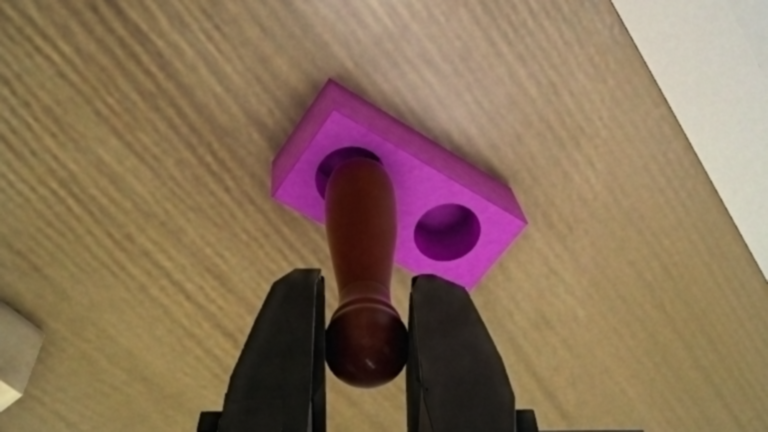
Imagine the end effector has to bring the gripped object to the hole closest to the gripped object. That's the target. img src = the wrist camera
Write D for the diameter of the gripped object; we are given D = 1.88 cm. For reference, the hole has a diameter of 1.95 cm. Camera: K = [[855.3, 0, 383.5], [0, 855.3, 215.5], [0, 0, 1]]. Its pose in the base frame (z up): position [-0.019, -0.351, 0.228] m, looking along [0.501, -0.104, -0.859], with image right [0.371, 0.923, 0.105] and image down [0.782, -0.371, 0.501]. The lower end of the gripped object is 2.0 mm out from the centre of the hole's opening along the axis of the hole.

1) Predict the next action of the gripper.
Tilt the gripped object's tail end 4° right and 4° to the near side, pivoting on its leading end. Shift the gripped object 2 mm left. Then push it straight in.

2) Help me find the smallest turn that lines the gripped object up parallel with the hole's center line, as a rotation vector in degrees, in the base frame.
[-5, -3, 0]

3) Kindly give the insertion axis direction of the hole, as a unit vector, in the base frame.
[0.00, 0.00, -1.00]

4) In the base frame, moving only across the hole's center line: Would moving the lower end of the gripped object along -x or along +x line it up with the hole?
-x

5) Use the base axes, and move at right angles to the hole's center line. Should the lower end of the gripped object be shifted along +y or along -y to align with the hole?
-y

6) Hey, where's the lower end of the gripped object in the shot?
(359, 182)

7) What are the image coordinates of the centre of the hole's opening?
(350, 178)

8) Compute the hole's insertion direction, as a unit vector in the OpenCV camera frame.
[-0.10, -0.50, 0.86]

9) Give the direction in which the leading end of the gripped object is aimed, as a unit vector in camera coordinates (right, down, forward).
[-0.05, -0.57, 0.82]

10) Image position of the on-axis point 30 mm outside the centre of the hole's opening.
(359, 236)

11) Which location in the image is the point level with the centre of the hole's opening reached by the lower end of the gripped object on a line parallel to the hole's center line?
(359, 178)

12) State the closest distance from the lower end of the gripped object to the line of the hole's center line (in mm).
2 mm

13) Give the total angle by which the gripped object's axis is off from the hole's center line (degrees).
6°
